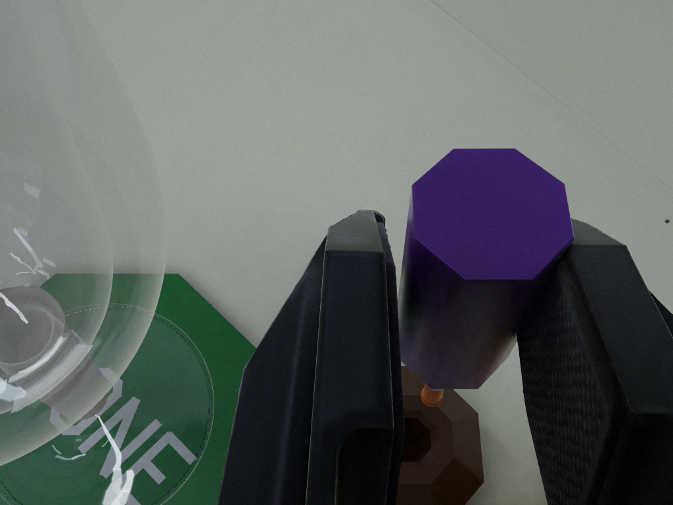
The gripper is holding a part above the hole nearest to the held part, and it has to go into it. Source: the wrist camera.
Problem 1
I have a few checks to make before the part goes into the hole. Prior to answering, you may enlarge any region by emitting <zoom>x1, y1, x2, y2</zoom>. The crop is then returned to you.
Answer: <zoom>320, 325, 500, 505</zoom>
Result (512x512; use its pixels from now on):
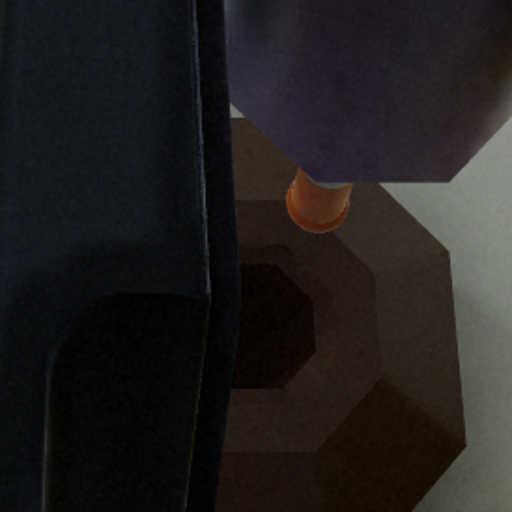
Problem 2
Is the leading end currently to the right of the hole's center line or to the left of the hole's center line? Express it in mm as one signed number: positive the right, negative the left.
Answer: -2.1
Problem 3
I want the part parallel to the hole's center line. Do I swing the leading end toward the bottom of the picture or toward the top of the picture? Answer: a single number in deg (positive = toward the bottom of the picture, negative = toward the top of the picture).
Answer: -4
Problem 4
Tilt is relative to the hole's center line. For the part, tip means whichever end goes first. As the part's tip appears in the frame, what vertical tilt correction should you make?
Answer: Tip tilted up
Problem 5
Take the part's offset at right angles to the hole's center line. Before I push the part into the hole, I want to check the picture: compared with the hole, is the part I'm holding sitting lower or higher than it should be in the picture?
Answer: higher
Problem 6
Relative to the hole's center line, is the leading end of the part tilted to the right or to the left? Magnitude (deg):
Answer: 8° right
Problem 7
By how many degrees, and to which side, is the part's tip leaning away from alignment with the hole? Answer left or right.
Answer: 8 degrees, right
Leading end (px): (314, 210)
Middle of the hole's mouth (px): (257, 322)
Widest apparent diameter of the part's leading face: 59 px
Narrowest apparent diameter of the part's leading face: 55 px
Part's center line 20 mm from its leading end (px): (342, 123)
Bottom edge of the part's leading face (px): (316, 238)
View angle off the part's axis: 17°
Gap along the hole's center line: 32.2 mm
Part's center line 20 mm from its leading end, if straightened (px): (384, 143)
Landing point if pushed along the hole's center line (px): (232, 288)
